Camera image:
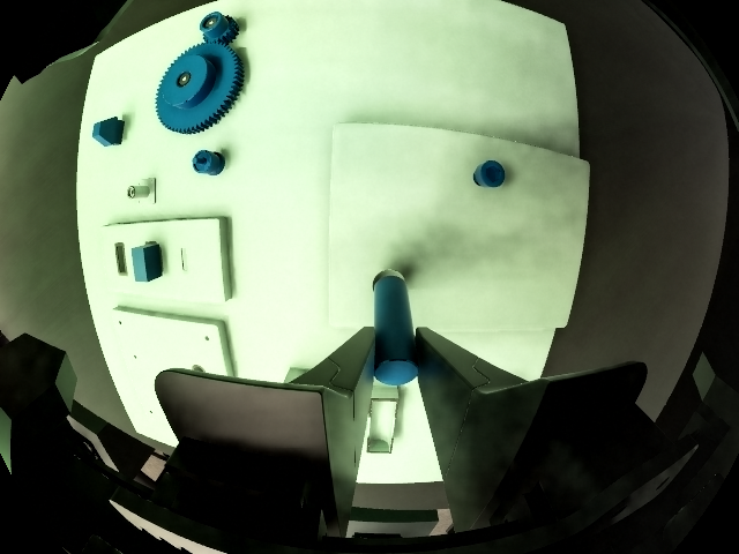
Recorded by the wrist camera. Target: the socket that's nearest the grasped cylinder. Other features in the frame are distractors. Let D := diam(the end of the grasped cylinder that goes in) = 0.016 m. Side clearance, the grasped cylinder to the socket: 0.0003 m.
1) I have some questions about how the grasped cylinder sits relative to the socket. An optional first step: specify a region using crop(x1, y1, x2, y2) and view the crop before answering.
crop(310, 260, 450, 400)
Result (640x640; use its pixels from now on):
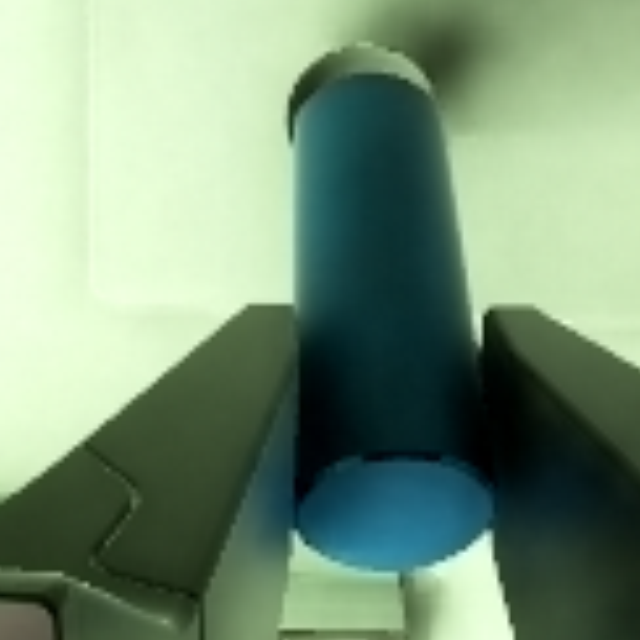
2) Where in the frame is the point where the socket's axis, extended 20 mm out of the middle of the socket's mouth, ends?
[374, 178]
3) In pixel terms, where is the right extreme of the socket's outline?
[436, 102]
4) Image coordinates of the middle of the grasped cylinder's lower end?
[369, 132]
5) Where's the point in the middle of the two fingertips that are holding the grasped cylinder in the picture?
[371, 364]
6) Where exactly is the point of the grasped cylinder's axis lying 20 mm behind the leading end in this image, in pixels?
[378, 261]
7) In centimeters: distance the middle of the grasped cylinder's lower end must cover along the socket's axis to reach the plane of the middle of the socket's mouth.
0.86 cm
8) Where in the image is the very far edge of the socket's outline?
[377, 187]
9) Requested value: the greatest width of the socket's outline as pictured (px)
150 px
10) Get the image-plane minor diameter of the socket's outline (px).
142 px
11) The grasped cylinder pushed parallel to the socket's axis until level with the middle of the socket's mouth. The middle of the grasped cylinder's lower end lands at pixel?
[364, 109]
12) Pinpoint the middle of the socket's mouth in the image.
[362, 118]
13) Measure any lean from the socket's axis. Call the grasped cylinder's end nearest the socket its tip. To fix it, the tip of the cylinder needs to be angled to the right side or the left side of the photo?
It needs to be angled to the left side.
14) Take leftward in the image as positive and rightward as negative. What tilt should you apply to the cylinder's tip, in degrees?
5°
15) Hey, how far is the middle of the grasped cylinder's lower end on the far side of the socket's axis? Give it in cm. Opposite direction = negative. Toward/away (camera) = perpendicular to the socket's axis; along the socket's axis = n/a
-0.10
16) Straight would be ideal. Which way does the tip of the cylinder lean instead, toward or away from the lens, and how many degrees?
Toward the lens, 19°
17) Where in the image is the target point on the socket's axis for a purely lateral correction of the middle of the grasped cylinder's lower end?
[367, 142]
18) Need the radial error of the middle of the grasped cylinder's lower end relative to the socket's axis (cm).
0.11 cm
